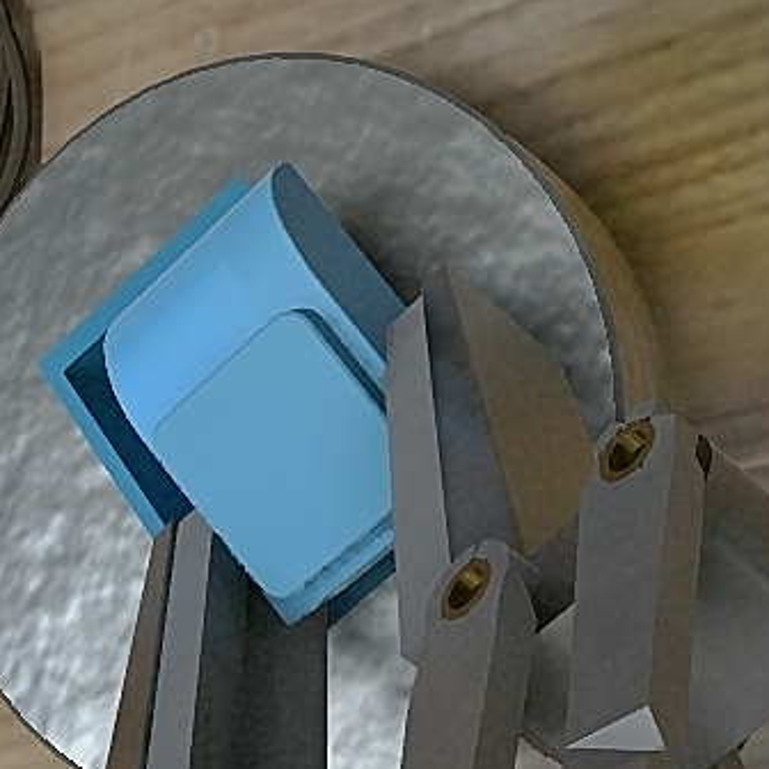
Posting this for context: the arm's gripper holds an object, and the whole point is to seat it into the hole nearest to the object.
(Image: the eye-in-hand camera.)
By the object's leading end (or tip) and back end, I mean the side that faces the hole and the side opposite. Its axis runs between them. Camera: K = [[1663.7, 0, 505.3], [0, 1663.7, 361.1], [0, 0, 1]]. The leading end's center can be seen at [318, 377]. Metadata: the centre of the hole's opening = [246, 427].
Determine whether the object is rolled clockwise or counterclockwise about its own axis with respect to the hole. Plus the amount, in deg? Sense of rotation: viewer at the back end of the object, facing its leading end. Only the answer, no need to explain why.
clockwise, 2 degrees
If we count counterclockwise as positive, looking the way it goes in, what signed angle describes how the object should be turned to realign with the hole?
2°
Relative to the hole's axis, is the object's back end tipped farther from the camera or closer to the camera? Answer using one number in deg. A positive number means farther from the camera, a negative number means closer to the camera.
-6
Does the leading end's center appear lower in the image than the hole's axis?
no
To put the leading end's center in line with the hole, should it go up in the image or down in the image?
down
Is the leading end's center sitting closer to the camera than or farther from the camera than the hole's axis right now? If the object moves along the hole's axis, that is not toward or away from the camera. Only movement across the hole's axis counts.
closer
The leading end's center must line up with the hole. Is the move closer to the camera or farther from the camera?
farther
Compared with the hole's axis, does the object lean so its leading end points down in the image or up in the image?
up
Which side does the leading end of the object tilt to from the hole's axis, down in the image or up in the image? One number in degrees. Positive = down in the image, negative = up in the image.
-14
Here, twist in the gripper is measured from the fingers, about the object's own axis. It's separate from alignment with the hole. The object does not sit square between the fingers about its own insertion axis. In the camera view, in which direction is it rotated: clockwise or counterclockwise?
Clockwise
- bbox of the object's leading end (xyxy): [129, 161, 518, 587]
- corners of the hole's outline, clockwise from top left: [62, 372], [240, 206], [450, 488], [253, 658]
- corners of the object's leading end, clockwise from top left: [129, 313], [289, 161], [518, 445], [346, 587]
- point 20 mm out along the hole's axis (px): [174, 412]
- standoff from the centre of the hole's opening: 13 mm
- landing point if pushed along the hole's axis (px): [357, 388]
